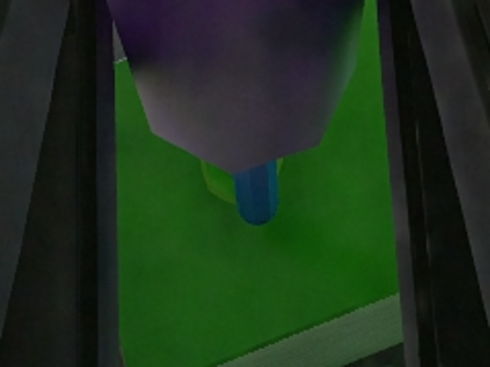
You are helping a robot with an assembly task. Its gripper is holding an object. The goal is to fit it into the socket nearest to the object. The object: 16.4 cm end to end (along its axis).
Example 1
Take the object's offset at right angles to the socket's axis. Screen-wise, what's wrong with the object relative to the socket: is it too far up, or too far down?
It's too far down on the screen.
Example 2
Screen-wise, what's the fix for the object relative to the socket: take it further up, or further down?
Take it further up on the screen.
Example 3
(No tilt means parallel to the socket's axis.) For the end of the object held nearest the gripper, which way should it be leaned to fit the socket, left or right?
left
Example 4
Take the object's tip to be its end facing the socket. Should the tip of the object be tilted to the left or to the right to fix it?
The tip should be tilted to the right.
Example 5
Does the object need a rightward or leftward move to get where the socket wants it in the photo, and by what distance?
Leftward, 2.7 mm
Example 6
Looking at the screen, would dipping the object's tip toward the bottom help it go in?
No
